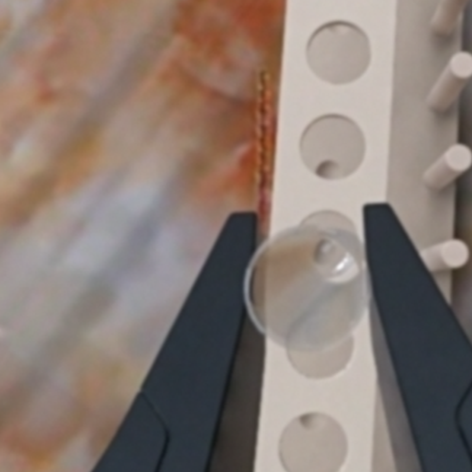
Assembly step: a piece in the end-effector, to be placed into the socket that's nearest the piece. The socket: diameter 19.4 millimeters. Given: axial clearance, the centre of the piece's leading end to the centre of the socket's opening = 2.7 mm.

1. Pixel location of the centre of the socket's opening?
[327, 244]

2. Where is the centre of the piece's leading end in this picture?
[338, 257]

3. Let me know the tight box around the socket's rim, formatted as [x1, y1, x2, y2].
[293, 211, 360, 278]

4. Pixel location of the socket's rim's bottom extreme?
[327, 278]

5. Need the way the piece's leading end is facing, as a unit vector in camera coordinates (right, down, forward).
[0.02, 0.12, 0.99]

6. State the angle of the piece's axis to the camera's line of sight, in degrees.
2

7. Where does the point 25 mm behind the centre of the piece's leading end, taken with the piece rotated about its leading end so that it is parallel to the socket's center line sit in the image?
[341, 254]

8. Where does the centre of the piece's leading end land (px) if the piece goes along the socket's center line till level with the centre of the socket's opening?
[338, 257]

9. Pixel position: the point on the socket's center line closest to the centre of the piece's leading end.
[327, 244]

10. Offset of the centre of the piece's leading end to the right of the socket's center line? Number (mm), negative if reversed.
3.3

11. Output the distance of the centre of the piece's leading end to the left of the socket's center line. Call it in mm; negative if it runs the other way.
-3.3

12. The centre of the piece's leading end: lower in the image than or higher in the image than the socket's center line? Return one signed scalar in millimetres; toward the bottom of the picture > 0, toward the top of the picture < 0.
3.7

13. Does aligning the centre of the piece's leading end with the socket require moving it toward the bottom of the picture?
No

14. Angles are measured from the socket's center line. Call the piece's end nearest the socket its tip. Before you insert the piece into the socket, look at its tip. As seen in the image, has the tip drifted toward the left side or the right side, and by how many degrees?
The right side, 3 degrees

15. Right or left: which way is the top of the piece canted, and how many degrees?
Left, 3 degrees

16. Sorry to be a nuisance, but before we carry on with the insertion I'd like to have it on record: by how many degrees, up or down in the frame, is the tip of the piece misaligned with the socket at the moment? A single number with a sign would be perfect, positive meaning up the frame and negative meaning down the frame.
+3°

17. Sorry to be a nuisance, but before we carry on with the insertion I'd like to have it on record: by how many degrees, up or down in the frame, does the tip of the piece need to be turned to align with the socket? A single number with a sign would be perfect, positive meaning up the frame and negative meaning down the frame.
-3°
